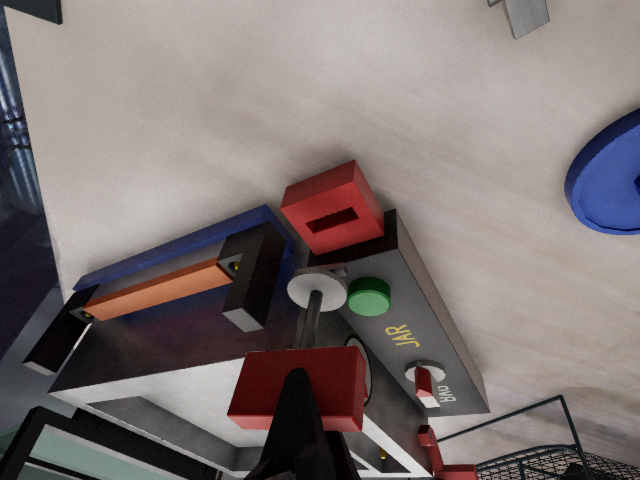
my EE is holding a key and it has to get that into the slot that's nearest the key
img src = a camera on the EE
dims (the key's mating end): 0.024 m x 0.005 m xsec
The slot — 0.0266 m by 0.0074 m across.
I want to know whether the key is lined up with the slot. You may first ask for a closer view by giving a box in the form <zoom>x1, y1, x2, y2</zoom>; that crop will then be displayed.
<zoom>200, 150, 490, 440</zoom>
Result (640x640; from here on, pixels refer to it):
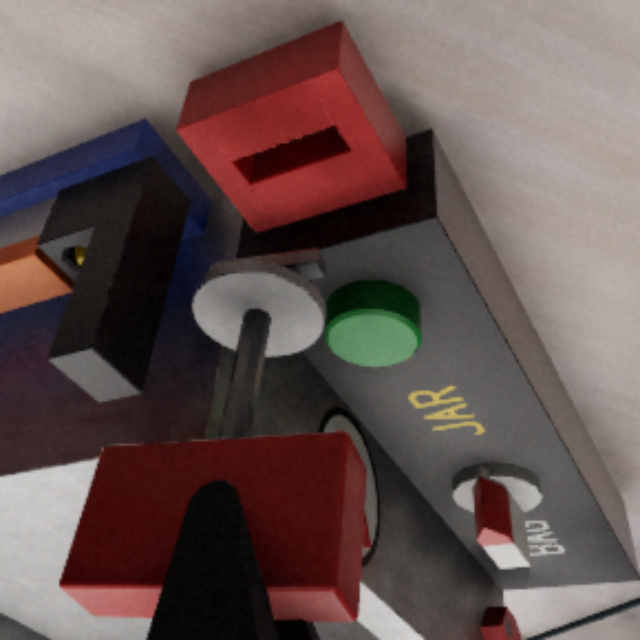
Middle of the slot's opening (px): (290, 156)
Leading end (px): (268, 259)
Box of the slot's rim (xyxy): [233, 126, 349, 183]
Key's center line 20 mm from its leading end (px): (253, 337)
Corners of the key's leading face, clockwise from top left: (212, 259), (319, 244), (326, 259), (220, 273)
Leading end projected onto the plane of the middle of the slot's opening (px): (283, 154)

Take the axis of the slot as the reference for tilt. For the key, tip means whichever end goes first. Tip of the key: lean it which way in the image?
Left

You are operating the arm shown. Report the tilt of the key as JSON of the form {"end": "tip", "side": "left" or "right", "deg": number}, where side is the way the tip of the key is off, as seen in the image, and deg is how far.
{"end": "tip", "side": "right", "deg": 2}

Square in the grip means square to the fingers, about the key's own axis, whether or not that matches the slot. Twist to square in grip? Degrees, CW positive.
-9°

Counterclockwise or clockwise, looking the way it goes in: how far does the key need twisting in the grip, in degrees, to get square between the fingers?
counterclockwise, 9 degrees

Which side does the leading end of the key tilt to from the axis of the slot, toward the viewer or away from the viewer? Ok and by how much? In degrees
Away, 1°

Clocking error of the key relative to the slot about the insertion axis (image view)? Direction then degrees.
CW 9 deg

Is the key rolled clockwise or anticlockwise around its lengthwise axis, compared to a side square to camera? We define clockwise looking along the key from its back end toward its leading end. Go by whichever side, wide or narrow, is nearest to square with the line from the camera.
Anticlockwise
